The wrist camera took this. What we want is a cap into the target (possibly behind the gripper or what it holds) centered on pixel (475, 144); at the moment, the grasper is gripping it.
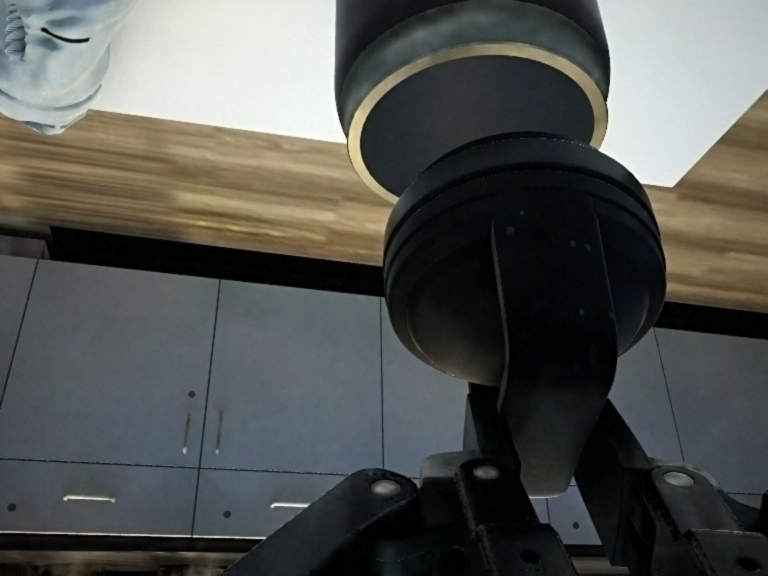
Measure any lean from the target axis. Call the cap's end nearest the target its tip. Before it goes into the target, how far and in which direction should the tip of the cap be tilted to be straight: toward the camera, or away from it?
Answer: 13° toward the camera
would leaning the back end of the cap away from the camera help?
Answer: yes
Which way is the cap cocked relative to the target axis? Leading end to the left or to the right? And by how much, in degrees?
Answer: 0 degrees
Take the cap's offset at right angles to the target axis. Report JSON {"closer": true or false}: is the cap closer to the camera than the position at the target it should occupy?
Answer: {"closer": false}
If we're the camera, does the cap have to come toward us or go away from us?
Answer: toward us
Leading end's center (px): [512, 227]
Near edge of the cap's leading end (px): [504, 132]
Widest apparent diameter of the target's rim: 236 px
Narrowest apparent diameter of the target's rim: 152 px
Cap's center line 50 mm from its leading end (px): [530, 363]
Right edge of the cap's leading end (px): [632, 212]
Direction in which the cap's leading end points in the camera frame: [0.04, -0.75, 0.66]
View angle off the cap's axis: 44 degrees
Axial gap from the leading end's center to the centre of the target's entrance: 22.9 mm
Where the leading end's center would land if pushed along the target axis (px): [505, 166]
